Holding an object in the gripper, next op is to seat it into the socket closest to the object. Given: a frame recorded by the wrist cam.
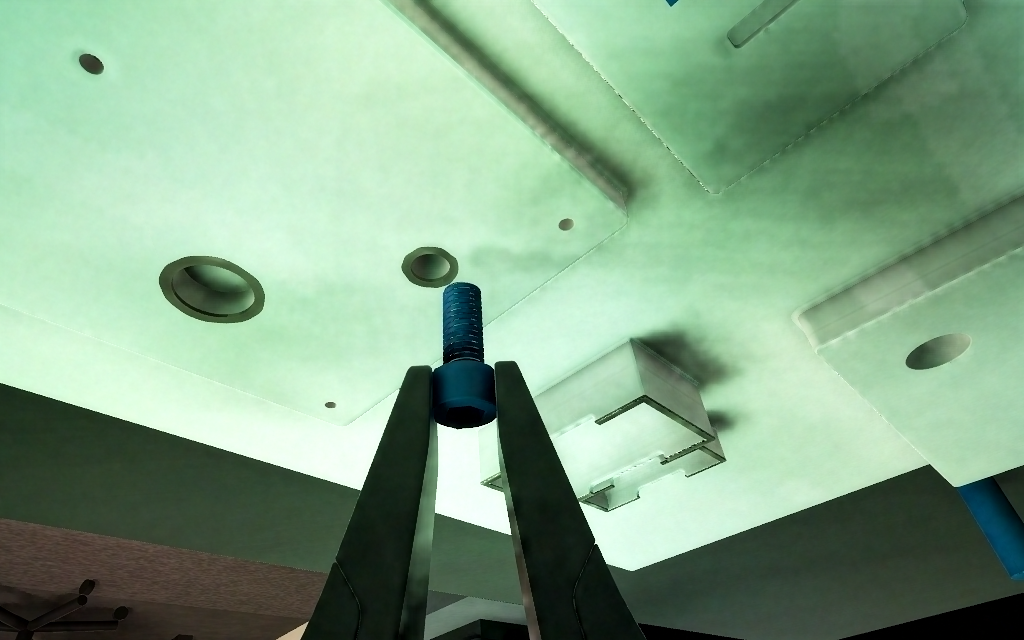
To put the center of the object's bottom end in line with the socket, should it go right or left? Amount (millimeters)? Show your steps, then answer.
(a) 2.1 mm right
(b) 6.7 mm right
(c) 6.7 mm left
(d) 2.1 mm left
Leading end at [462, 292], socket at [430, 268]
Gap along the axis ≈ 12.7 mm
Pushed straight in, it lands at [460, 250]
Its miss has a component of 30.2 px right
Scale that way ≈ 4.52 px/mm
Offset = 30.2 / 4.52 = 6.7 mm
So: c

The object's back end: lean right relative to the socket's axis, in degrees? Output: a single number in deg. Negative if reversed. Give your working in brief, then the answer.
Leading end at [462, 292]
20 mm back along its center line: [464, 376]
If it were straight, that would be at [465, 371]
The difference has a component of 1.0 px left
At about 5.41 px/mm, that's 1.0 / 5.41 = 0.2 mm
Its back end leans asin(0.2 / 20) = 1° that way, so its leading end points right
So: -1

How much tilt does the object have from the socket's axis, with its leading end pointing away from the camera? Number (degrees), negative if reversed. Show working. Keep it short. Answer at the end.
If it were straight, the object would be seen about 47° from end-on
It's seen about 52° from end-on
Its back end leans 52 - 47 = 5° away from the camera, so its leading end points towards the camera
So: -5

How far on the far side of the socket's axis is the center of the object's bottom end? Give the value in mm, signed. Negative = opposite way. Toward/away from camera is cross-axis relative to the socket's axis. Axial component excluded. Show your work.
Leading end at [462, 292], socket at [430, 268]
Gap along the axis ≈ 12.7 mm
Pushed straight in, it lands at [460, 250]
Its miss has a component of 17.7 px towards the camera
Scale that way ≈ 3.28 px/mm
Offset = 17.7 / 3.28 = 5.4 mm
So: -5.4

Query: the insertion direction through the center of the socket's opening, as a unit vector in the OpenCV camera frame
[-0.09, -0.76, 0.65]

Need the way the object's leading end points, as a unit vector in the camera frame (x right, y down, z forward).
[-0.07, -0.82, 0.57]

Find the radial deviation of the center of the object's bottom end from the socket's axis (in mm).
8.6 mm
